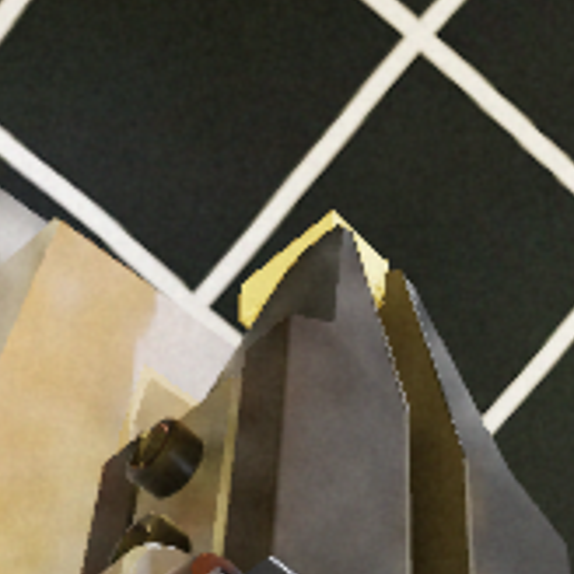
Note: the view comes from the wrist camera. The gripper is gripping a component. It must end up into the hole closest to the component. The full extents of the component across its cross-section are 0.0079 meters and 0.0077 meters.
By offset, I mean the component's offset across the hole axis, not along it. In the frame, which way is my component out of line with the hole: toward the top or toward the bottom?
top
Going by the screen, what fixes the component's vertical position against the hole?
Bring it lower
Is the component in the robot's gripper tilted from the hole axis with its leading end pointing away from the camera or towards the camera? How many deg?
18 deg towards
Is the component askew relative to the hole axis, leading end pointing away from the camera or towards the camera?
towards
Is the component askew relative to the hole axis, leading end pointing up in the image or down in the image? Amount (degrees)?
3 deg down
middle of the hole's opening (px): (176, 441)
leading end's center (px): (269, 332)
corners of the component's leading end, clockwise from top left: (241, 284), (297, 334), (297, 381), (239, 329)
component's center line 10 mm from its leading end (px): (348, 268)
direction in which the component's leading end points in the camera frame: [-0.75, 0.61, 0.24]
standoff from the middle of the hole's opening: 18.2 mm
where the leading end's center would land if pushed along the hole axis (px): (153, 416)
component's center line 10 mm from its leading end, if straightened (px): (338, 282)
